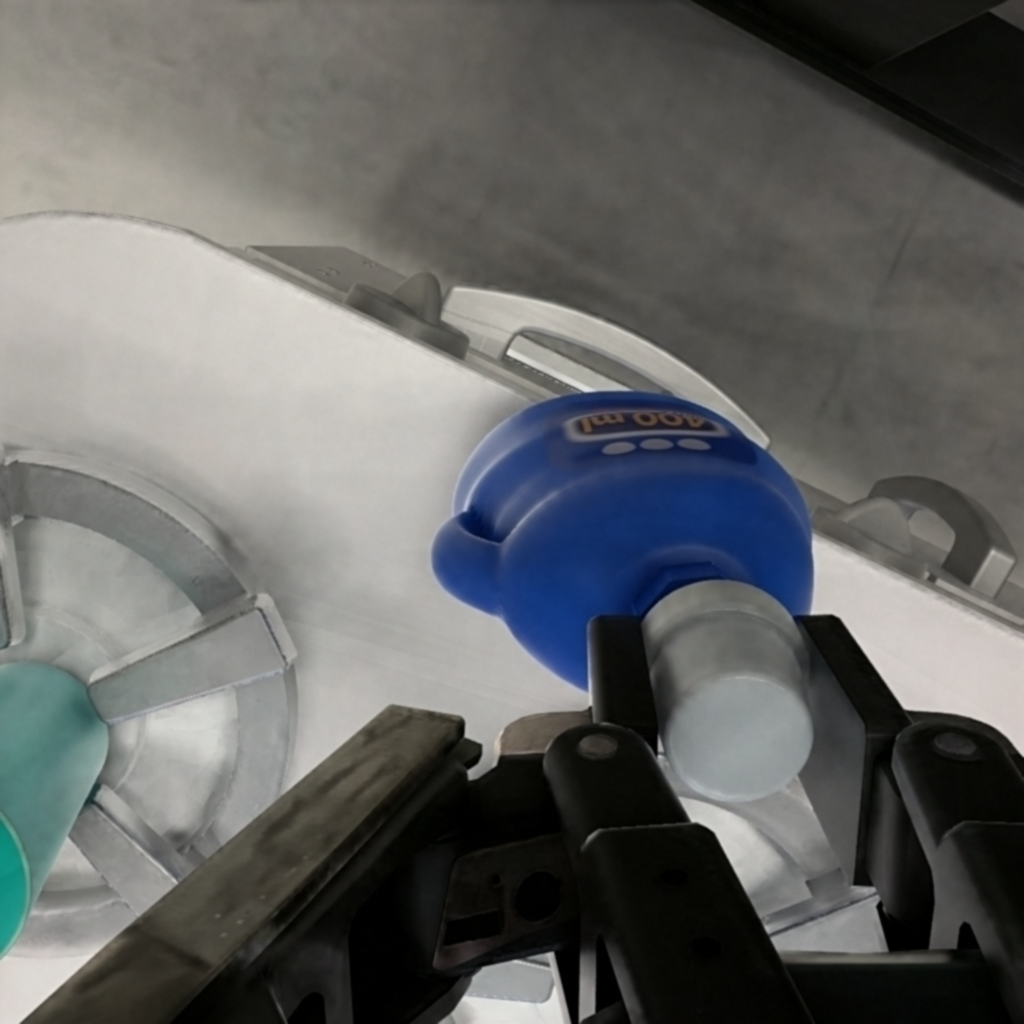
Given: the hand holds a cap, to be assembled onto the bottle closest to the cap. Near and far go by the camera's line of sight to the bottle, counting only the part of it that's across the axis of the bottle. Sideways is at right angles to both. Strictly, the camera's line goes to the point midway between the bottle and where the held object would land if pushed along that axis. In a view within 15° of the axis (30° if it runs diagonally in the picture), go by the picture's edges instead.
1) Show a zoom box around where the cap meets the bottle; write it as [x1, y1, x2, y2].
[610, 510, 880, 780]
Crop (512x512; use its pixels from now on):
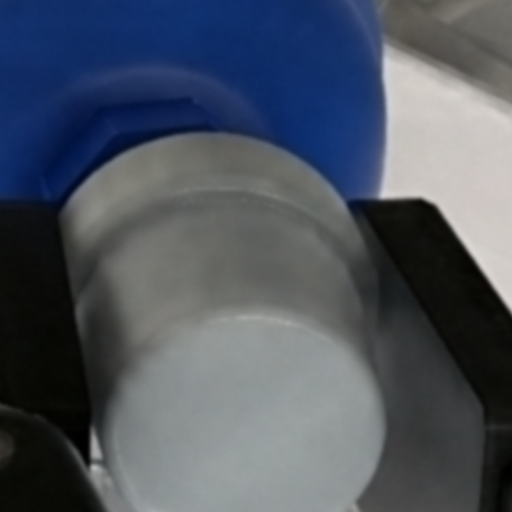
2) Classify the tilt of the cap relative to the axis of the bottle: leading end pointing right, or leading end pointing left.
right
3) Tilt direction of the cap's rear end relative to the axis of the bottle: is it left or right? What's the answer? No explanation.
left
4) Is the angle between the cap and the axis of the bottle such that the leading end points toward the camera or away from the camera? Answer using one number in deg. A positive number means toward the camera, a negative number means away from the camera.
3
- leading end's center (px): (200, 279)
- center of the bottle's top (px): (170, 236)
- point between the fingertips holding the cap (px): (191, 315)
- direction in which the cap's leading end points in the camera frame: [0.05, -0.33, 0.94]
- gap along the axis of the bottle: 10 mm
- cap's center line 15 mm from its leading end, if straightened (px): (244, 352)
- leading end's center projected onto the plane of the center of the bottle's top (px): (173, 235)
